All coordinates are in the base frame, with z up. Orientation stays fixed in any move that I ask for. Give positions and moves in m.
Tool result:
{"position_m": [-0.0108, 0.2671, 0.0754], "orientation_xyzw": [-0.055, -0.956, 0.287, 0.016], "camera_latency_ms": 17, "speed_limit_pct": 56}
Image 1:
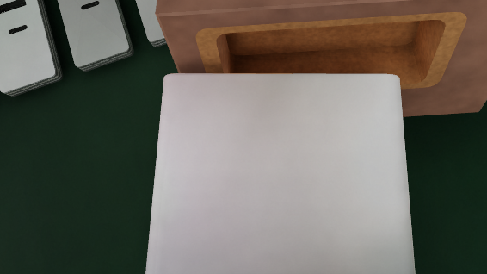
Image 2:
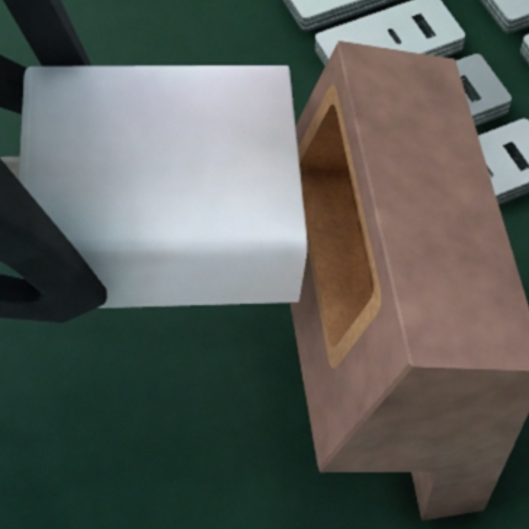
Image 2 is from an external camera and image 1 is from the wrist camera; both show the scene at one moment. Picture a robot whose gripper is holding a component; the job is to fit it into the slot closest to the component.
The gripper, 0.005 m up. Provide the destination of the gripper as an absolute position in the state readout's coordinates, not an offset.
[-0.0108, 0.2671, 0.0804]
